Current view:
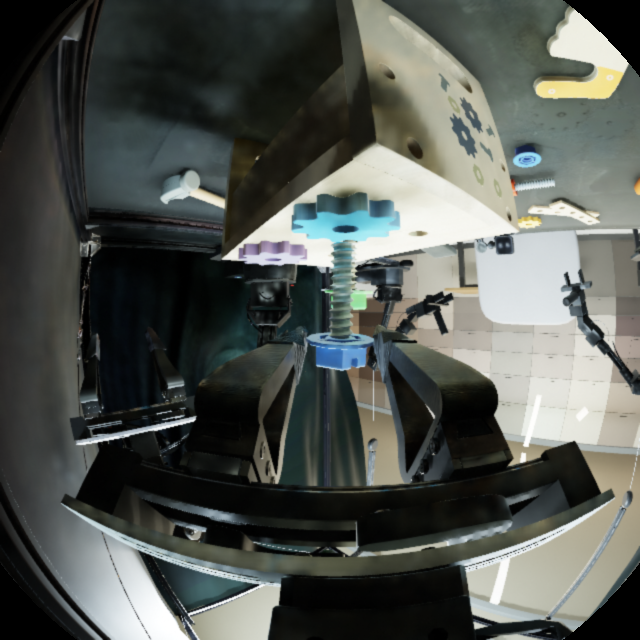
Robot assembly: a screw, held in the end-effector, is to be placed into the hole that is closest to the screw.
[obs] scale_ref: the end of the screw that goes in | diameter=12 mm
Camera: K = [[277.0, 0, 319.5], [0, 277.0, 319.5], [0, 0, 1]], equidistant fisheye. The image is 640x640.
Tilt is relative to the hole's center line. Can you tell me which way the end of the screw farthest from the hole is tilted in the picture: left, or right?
Left

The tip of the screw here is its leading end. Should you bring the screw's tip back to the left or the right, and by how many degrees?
The left, 2°

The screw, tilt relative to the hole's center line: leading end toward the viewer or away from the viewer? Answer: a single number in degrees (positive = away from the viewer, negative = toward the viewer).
-5

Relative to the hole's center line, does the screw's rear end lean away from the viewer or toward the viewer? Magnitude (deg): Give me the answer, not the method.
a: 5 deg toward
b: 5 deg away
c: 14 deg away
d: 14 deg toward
b

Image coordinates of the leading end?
[341, 242]

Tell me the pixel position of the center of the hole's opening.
[345, 229]

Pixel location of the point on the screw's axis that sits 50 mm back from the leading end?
[339, 344]

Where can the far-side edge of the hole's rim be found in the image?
[345, 233]

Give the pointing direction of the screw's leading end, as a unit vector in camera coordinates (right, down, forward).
[0.02, -0.99, -0.12]

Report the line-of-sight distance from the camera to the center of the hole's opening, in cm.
13.9 cm

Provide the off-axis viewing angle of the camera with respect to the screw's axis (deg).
81 deg

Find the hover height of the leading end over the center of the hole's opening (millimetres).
6.9 mm

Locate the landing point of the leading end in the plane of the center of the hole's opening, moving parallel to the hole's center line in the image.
[341, 229]
